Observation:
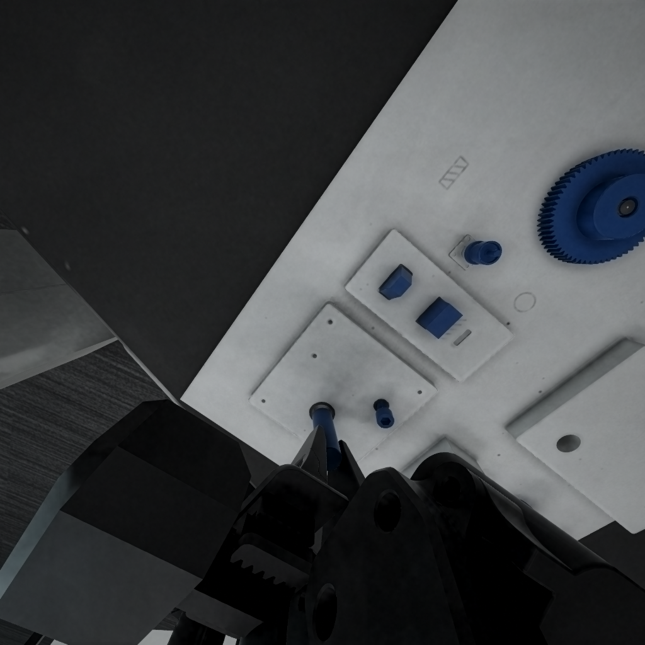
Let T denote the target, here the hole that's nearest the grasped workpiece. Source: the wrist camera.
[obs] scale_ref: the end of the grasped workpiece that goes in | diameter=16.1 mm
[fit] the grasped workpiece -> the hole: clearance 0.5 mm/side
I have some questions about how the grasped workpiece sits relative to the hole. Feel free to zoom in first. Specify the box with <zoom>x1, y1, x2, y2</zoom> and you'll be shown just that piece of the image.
<zoom>280, 380, 380, 480</zoom>
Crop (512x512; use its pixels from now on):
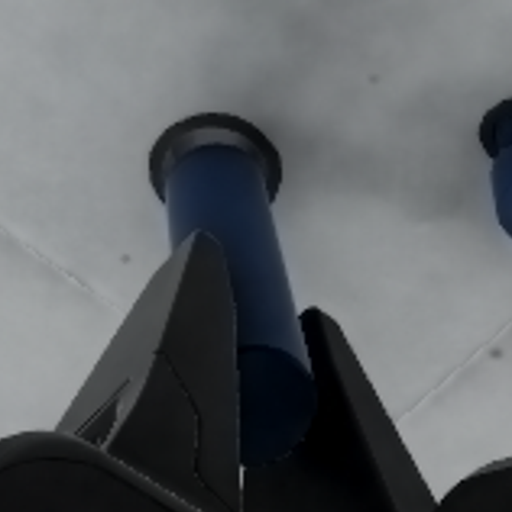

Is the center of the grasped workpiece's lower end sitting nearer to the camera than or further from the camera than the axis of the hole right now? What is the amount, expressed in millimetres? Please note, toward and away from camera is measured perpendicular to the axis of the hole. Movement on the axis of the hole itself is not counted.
0.0 mm

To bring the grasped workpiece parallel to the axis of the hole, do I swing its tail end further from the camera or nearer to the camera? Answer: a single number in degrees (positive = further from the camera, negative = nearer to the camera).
10.2

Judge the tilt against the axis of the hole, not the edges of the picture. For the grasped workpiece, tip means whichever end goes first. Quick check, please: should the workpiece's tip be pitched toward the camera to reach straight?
Yes

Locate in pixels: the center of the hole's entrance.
(215, 172)

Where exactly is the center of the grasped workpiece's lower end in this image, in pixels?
(214, 188)

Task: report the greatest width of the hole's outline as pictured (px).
105 px

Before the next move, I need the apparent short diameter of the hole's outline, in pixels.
87 px

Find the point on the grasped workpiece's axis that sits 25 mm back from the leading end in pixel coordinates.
(230, 282)

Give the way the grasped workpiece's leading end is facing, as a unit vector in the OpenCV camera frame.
[-0.09, -0.13, 0.99]

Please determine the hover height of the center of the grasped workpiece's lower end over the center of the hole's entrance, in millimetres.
4.0 mm

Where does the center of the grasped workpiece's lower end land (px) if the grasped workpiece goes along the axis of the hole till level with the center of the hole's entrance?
(216, 171)
